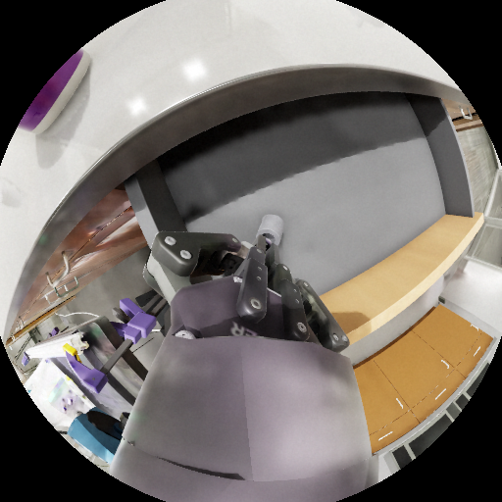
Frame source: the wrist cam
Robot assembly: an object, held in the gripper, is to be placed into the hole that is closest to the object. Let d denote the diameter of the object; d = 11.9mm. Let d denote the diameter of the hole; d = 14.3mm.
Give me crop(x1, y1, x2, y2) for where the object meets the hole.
crop(210, 190, 310, 290)
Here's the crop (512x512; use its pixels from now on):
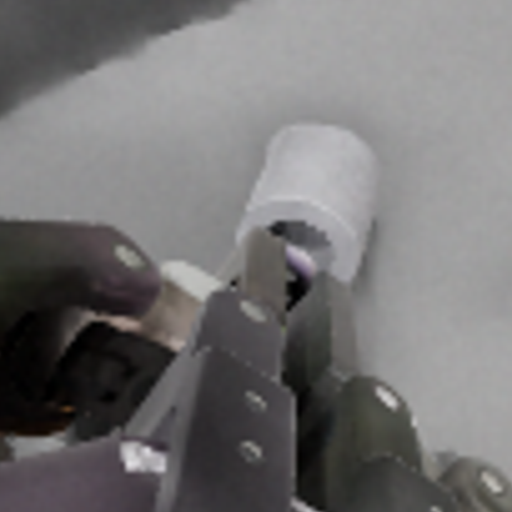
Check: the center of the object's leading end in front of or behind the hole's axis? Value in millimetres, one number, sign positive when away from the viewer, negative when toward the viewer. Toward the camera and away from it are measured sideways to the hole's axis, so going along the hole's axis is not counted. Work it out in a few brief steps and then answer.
Leading end at (287, 263), hole at (296, 250)
Gap along the axis ≈ 2.5 mm
Pushed straight in, it lands at (290, 255)
Its miss has a component of 6.7 px away from the viewer
Scale that way ≈ 4.0 px/mm
Offset = 6.7 / 4.0 = 1.7 mm
So: +1.7
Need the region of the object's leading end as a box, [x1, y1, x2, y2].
[256, 240, 317, 285]
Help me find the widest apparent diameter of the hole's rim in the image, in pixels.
77 px
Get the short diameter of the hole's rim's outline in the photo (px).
57 px
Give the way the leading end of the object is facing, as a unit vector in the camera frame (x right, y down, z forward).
[0.31, -0.72, 0.62]
